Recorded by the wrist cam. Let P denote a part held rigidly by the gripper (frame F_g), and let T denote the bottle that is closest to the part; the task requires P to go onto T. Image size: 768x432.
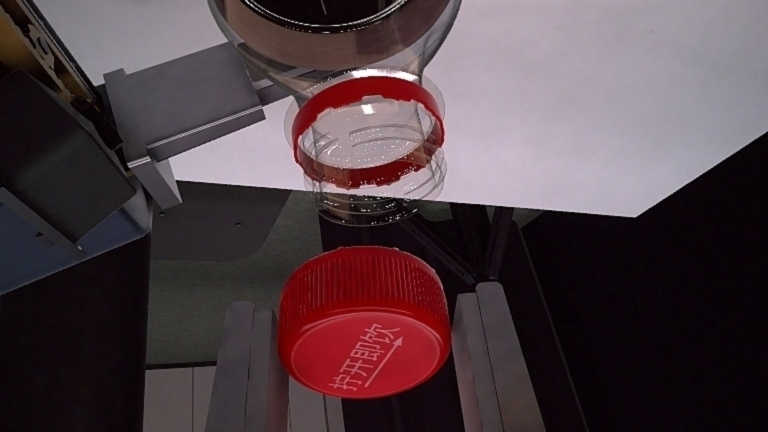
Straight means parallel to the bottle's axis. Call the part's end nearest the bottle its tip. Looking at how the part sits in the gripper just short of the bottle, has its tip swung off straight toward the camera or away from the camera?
Its tip has swung 19° away from the camera.
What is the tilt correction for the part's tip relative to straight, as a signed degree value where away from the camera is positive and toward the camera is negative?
-19°
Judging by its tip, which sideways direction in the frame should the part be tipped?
Left
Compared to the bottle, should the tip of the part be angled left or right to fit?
Left.
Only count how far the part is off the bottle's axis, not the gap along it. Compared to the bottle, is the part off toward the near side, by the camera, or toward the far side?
Toward the far side, 7 mm.
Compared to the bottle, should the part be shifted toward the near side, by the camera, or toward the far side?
Toward the near side, 7 mm.
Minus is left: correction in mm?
6 mm
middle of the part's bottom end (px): (362, 300)
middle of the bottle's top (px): (379, 195)
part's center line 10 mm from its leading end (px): (365, 346)
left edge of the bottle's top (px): (312, 206)
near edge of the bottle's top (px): (374, 156)
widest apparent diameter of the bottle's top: 133 px
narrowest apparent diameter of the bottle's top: 68 px
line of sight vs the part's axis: 52°
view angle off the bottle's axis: 60°
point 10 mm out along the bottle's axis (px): (388, 242)
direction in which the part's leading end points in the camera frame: [-0.07, -0.68, 0.73]
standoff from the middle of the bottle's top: 17 mm
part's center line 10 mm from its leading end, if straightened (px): (371, 353)
